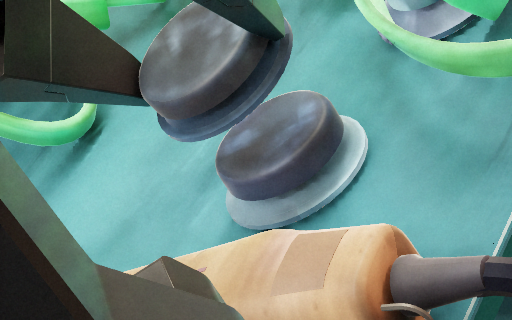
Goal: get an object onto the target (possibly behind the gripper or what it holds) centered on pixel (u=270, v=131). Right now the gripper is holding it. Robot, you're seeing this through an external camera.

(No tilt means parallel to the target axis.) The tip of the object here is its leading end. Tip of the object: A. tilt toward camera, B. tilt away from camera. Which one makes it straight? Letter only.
A
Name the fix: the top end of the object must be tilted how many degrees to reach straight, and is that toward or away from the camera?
4 degrees away from the camera
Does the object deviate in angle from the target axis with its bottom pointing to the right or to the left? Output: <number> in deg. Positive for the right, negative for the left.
9
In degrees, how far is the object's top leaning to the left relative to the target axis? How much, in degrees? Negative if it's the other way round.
9
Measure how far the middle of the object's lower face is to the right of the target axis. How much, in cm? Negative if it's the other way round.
-0.20
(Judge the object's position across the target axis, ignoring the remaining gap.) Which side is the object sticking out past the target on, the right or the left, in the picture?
left
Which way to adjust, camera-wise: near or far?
Far.
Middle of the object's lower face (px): [226, 77]
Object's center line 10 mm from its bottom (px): [209, 59]
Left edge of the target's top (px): [215, 167]
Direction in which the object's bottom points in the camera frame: [0.59, 0.59, 0.55]
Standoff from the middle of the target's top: 2.91 cm
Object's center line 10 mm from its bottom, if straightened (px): [212, 55]
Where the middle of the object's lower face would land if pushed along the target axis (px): [268, 139]
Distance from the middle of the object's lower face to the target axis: 0.45 cm
